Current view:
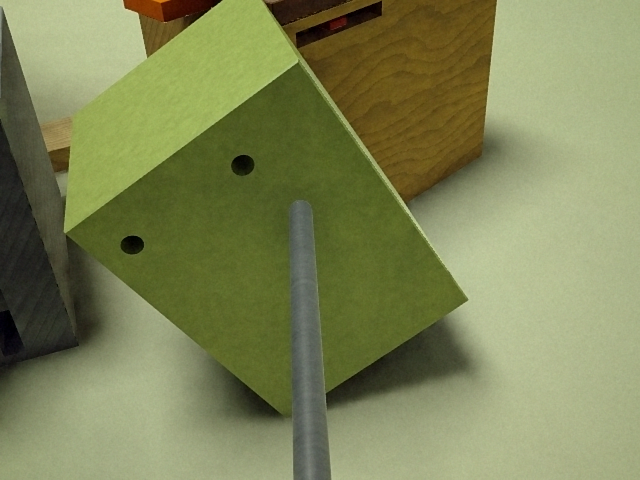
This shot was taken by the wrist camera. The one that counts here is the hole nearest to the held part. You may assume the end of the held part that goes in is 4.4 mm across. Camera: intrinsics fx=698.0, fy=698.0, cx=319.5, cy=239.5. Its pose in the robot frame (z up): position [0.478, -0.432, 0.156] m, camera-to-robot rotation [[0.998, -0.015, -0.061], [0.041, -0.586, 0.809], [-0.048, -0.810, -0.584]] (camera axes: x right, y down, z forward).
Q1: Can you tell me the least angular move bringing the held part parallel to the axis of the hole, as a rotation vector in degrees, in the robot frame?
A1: [4, 1, 12]

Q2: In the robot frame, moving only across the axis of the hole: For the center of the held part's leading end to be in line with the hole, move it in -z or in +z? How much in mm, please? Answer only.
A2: 0 mm

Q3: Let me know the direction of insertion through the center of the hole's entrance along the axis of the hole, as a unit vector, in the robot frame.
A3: [-0.29, 0.96, 0.00]

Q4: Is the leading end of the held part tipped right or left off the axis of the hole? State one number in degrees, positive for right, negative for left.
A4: 10

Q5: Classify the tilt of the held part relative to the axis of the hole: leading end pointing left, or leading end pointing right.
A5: Right

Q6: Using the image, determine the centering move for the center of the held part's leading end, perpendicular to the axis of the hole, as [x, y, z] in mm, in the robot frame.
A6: [-7.7, -2.3, -0.1]

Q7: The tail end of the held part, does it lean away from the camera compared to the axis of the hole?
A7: No
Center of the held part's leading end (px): (300, 205)
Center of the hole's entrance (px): (242, 165)
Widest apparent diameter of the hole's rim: 24 px
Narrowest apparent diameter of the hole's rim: 21 px
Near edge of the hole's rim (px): (238, 155)
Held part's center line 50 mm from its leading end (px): (308, 391)
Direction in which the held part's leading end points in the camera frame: [-0.05, -0.53, 0.85]
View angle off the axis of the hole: 30 deg
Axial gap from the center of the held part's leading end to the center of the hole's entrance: 19 mm
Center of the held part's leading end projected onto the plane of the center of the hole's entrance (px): (279, 158)
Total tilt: 12 deg
